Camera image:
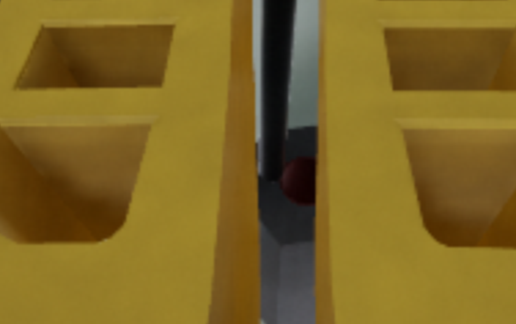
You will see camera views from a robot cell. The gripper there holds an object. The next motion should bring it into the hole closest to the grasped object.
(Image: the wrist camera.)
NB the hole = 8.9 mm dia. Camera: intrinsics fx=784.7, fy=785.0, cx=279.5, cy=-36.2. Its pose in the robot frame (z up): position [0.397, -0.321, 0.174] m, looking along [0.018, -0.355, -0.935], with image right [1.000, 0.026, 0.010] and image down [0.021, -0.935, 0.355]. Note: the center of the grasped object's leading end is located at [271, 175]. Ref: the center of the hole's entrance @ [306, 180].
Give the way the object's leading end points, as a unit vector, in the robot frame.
[-0.01, -0.95, -0.32]
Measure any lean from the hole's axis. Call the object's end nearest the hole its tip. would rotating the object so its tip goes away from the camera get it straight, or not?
yes
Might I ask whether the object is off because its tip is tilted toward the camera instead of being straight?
Yes
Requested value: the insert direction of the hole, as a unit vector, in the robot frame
[0.00, -0.91, -0.42]
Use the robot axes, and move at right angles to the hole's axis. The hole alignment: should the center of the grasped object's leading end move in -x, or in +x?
+x
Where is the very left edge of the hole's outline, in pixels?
[281, 178]
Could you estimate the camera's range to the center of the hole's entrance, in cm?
14.6 cm
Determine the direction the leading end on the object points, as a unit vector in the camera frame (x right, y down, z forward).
[-0.03, 0.77, 0.63]
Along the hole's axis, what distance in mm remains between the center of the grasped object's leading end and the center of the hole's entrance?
1.4 mm
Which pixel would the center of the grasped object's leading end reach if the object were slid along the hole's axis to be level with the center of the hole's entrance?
[271, 179]
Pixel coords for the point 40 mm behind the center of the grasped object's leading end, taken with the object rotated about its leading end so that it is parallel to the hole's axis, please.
[277, 31]
